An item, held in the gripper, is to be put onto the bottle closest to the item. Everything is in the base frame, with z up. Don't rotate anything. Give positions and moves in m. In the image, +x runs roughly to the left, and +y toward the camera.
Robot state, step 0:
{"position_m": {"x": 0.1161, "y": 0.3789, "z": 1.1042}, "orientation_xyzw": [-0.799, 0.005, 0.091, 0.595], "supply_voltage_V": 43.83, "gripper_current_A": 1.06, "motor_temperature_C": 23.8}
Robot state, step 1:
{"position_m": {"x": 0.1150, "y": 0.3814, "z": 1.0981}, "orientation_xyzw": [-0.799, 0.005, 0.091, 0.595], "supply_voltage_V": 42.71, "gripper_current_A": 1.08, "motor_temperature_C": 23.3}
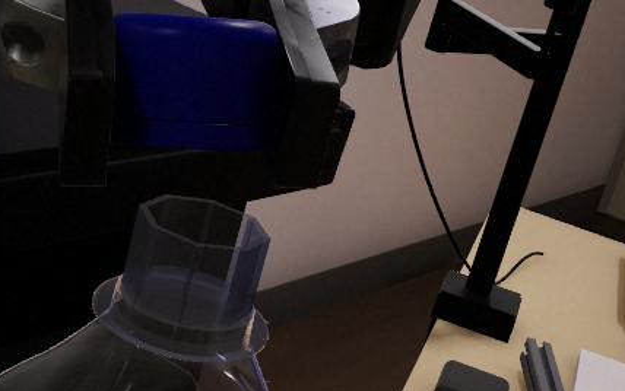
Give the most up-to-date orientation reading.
[-0.799, 0.005, 0.091, 0.595]
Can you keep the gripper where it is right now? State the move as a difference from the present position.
{"x": 0.0000, "y": 0.0000, "z": 0.0000}
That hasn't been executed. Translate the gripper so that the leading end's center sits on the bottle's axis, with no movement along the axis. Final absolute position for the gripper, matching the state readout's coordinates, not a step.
{"x": 0.1079, "y": 0.3750, "z": 1.0981}
